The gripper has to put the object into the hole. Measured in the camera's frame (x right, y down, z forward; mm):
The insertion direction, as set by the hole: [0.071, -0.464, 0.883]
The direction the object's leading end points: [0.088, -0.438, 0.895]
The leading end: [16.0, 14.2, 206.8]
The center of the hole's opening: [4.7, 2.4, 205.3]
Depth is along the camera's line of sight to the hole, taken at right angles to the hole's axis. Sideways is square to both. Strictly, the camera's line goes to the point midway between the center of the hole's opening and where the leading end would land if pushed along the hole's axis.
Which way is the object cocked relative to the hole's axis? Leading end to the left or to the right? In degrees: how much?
Right, 1°

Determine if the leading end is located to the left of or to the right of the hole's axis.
Right

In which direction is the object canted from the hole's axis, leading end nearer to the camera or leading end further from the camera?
Further

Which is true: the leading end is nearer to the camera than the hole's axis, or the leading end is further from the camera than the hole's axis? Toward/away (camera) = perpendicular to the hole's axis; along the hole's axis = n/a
Further
